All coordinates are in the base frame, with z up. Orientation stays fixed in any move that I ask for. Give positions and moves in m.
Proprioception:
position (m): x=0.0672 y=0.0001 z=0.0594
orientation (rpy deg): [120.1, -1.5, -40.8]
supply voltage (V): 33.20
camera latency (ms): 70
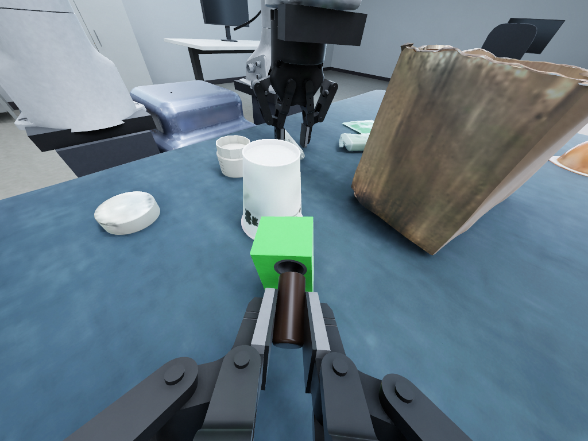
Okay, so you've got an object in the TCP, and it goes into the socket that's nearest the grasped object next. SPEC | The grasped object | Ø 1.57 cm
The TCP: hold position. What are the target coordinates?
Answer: x=0.0672 y=0.0001 z=0.0594
